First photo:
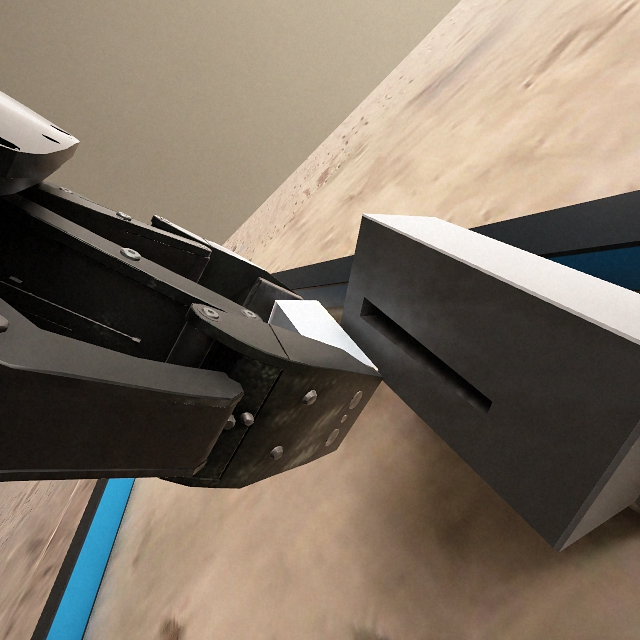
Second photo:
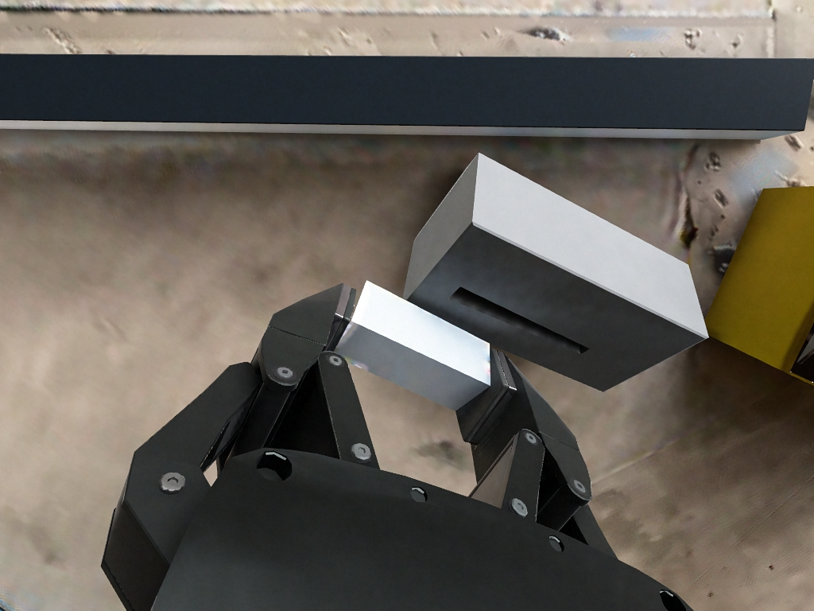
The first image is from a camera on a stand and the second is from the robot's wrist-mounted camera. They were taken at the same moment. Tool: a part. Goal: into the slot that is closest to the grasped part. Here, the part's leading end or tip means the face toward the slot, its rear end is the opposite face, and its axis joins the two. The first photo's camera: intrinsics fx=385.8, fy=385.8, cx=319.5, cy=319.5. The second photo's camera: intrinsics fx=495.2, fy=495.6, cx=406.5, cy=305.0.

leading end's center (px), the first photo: [344, 331]
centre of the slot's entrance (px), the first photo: [414, 346]
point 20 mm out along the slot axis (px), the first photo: [355, 355]
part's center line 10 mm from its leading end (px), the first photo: [318, 329]
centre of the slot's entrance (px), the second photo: [524, 322]
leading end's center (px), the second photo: [429, 313]
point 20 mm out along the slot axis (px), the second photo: [524, 373]
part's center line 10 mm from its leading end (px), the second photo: [425, 334]
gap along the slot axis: 3.0 mm
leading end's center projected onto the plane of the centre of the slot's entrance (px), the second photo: [430, 306]
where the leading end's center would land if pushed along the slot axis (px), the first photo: [351, 330]
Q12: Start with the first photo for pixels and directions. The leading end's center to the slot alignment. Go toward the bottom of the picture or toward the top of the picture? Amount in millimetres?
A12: 7.6 mm down
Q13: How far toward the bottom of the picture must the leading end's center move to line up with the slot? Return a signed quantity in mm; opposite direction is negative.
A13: +7.6
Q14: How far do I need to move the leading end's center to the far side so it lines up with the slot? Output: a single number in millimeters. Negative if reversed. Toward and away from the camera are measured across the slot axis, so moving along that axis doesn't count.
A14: -30.8
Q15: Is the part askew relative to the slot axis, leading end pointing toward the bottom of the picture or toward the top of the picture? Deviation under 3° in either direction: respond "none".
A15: down
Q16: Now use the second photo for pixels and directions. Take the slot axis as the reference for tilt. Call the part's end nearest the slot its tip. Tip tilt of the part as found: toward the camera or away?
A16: As found, the tip is tilted 9° away from the camera.
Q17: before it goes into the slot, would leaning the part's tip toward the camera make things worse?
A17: no
